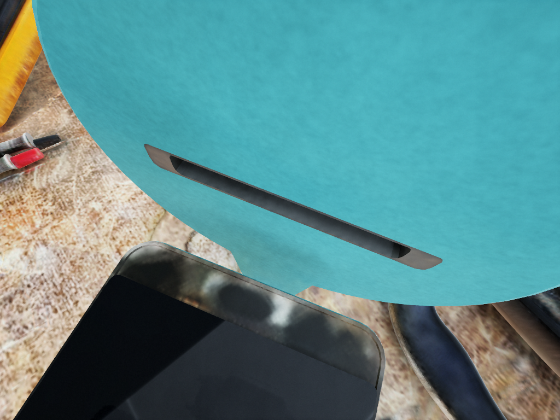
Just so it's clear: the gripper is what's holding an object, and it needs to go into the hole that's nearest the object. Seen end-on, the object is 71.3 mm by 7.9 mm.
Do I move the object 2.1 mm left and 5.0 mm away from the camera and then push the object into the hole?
No. That move goes the wrong way. Shift the object 2.1 mm left and 5.0 mm toward the camera. Then slide it straight in.

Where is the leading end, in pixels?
(258, 282)

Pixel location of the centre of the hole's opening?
(283, 207)

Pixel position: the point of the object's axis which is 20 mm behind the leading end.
(224, 361)

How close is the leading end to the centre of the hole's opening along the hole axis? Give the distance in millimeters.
21.5 mm

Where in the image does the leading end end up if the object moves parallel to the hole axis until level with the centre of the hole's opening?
(286, 217)
